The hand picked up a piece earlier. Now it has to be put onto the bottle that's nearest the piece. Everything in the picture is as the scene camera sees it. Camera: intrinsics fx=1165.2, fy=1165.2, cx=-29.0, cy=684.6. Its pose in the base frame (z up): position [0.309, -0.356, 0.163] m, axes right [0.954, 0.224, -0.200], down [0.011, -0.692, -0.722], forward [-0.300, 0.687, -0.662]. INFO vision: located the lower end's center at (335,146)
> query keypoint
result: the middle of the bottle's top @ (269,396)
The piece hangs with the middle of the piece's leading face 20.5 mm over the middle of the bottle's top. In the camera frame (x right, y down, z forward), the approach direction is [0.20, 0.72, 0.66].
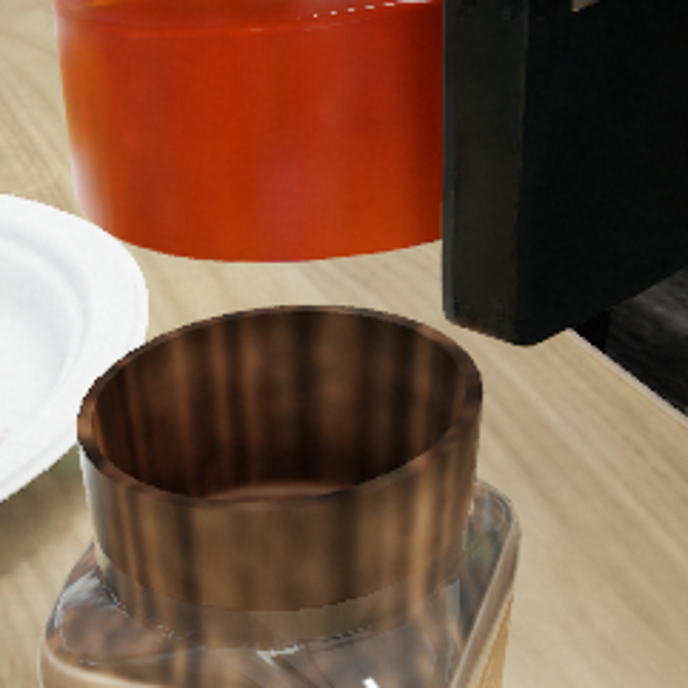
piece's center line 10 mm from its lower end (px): (335,16)
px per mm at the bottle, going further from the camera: 5.5
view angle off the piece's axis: 70°
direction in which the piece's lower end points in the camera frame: [0.20, 0.72, 0.66]
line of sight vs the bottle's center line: 60°
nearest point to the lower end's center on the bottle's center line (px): (262,178)
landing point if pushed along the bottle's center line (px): (333,364)

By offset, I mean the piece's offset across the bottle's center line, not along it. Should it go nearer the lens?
Yes

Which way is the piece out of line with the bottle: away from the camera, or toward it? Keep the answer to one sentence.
It is out of line away from the camera.

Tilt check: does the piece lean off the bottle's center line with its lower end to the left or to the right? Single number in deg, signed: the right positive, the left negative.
0

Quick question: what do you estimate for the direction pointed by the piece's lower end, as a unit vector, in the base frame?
[0.01, 0.00, -1.00]

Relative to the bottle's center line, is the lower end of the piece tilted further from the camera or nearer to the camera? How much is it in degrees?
0°

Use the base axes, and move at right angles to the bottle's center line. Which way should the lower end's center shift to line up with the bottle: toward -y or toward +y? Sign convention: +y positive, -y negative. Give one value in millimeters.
-5.2

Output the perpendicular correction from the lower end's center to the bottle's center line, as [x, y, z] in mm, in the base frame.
[-5.7, -5.2, 0.0]
